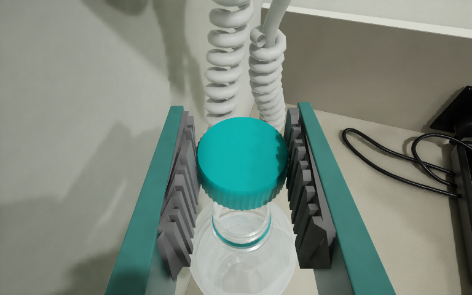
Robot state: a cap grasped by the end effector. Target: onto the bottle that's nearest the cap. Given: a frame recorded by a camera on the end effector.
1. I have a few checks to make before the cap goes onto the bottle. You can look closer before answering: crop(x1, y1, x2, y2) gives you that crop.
crop(170, 100, 330, 260)
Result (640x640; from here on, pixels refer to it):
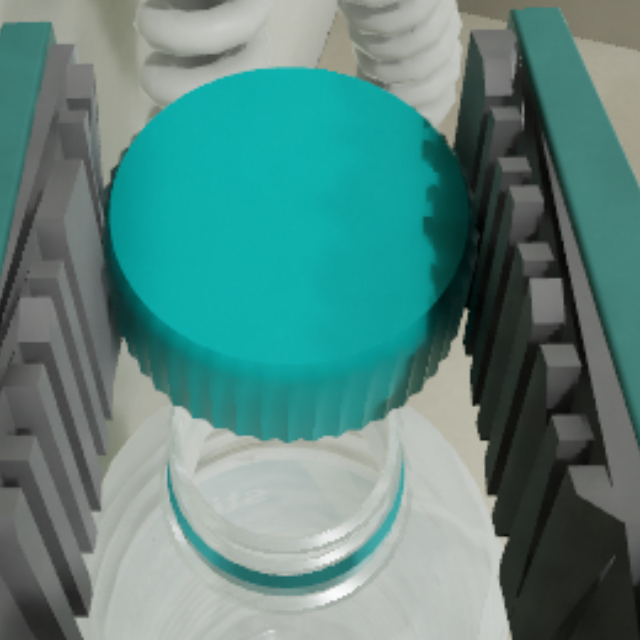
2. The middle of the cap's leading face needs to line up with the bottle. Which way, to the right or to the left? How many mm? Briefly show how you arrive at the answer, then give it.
Lower end at (288,275), bottle at (284,430)
Gap along the axis ≈ 33.3 mm
Pushed straight on, it lands at (289,416)
Its miss has a component of 4.5 px to the right
Scale that way ≈ 8.53 px/mm
Offset = 4.5 / 8.53 = 0.5 mm
So: 0.5 mm left
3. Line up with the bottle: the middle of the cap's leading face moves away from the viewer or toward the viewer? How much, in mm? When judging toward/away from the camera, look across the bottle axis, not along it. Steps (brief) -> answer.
Lower end at (288,275), bottle at (284,430)
Gap along the axis ≈ 33.3 mm
Pushed straight on, it lands at (289,416)
Its miss has a component of 14.2 px away from the viewer
Scale that way ≈ 8.13 px/mm
Offset = 14.2 / 8.13 = 1.7 mm
So: 1.7 mm toward
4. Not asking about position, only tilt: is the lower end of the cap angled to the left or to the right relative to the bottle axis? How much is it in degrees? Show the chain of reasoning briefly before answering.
Lower end at (288,275)
10 mm back along its center line: (288,214)
If it were straight, that would be at (287,215)
The difference has a component of 0.5 px to the right
At about 12.01 px/mm, that's 0.5 / 12.01 = 0.0 mm
Its back end leans asin(0.0 / 10) = 0° that way
So: 0°
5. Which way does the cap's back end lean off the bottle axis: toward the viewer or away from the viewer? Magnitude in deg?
1° away
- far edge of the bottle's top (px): (283,322)
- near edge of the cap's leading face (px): (290,443)
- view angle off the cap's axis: 30°
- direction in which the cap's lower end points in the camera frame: [0.02, 0.57, 0.82]
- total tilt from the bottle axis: 1°
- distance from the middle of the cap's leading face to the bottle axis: 1.8 mm
